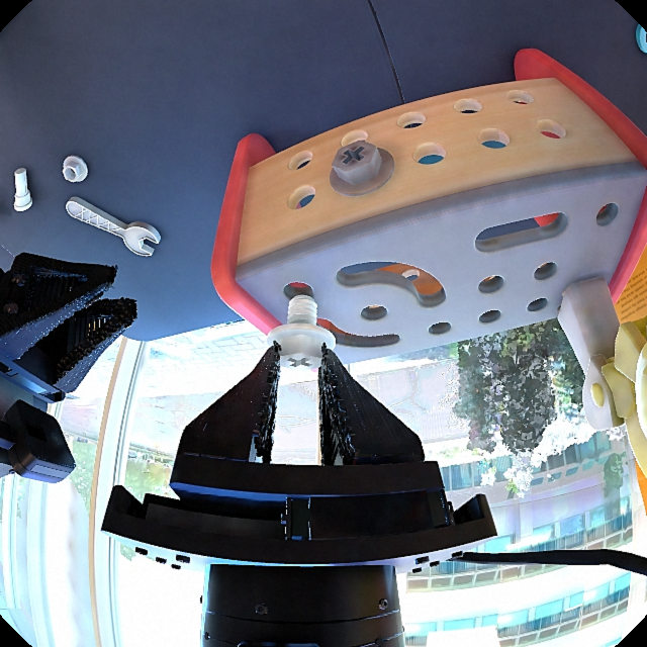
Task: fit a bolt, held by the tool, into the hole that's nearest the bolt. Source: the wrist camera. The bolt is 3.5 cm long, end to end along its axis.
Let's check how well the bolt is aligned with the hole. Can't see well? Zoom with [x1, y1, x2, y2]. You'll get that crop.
[210, 240, 350, 380]
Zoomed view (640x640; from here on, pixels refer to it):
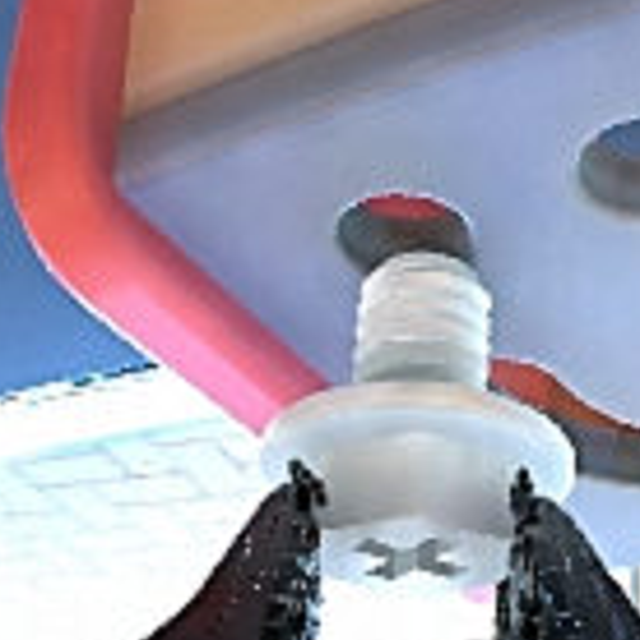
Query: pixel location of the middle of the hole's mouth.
x=403, y=238
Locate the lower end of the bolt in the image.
x=422, y=283
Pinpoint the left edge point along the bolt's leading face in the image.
x=363, y=280
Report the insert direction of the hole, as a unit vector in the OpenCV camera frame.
[0.01, -0.86, 0.52]
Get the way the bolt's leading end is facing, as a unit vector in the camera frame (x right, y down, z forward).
[0.01, -0.86, 0.51]
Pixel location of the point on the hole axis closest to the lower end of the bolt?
x=402, y=254
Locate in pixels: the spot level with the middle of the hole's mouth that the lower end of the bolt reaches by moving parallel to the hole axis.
x=422, y=267
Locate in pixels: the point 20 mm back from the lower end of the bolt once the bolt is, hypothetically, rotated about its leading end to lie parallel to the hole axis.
x=414, y=432
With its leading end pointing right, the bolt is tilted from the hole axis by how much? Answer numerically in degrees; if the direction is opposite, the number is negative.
0
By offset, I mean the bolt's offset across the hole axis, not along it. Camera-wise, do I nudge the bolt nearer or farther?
nearer
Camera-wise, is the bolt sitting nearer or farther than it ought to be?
farther
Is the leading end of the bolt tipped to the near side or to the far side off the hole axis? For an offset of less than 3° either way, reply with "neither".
neither
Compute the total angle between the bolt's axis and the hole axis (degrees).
1
